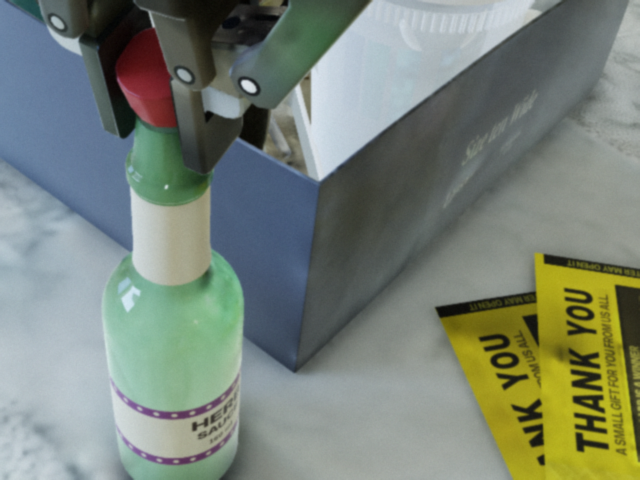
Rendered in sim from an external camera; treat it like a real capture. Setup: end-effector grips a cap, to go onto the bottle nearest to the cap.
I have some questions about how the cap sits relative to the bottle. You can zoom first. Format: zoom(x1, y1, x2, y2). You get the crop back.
zoom(110, 20, 250, 160)
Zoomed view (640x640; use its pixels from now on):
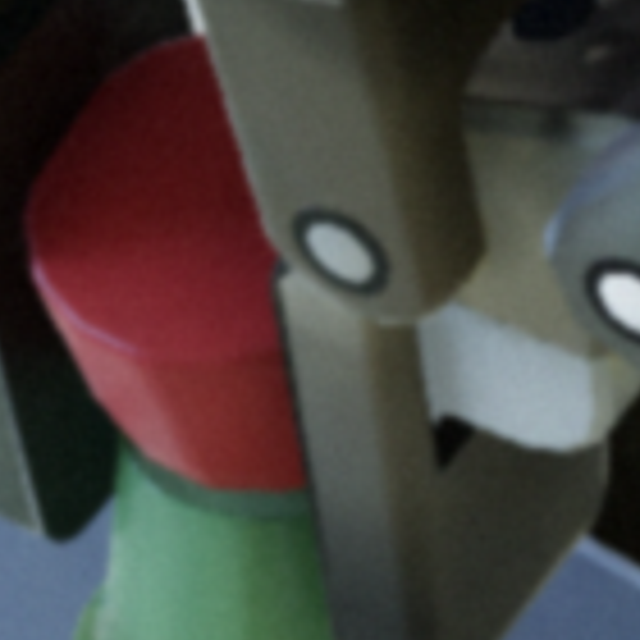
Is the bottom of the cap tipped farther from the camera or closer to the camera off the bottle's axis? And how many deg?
19 deg farther
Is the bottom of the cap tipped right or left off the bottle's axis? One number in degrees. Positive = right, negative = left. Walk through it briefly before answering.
Bottom at [285, 328]
10 mm back along its center line: [244, 234]
If it were straight, that would be at [281, 190]
The difference has a component of 38.3 px left
At about 17.4 px/mm, that's 38.3 / 17.4 = 2.2 mm
Its tail end leans asin(2.2 / 10) = 13° that way, so its bottom points right
Final answer: 13
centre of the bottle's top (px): [267, 426]
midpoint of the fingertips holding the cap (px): [295, 503]
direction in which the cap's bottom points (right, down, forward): [0.09, 0.40, 0.91]
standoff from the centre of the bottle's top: 6.2 mm
